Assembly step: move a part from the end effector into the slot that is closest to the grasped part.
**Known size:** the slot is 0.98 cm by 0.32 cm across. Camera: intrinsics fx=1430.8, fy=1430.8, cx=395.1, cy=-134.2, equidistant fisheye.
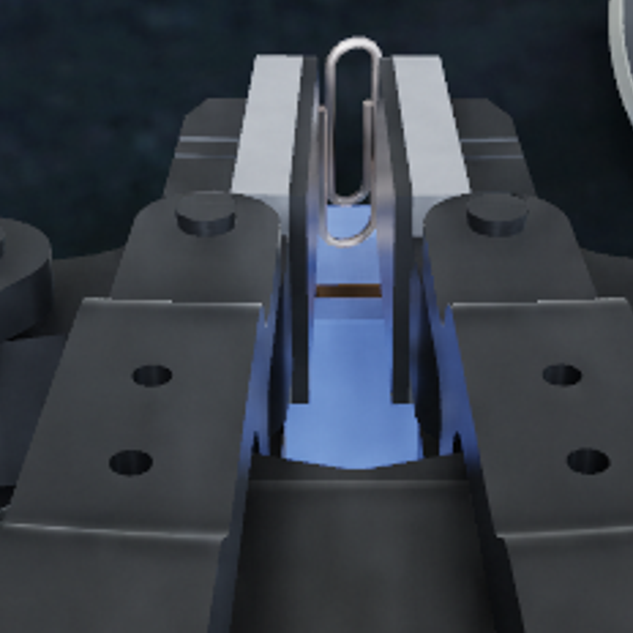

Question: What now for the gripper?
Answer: Tilt the part's rear end 10° further from the camera, pivoting on its leading end. Roll it 20° clockwise, as seen from its rear end. Move the part 3 mm further from the camera. Then push it straight in.
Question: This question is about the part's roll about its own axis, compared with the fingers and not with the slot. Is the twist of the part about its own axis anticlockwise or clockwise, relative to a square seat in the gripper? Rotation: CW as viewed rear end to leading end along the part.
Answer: anticlockwise
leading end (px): [348, 246]
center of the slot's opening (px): [351, 291]
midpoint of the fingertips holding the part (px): [347, 163]
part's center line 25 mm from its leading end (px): [349, 65]
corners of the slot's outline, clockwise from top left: [311, 284], [391, 284], [392, 297], [311, 297]
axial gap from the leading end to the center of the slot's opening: 8 mm
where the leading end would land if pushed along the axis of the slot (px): [348, 304]
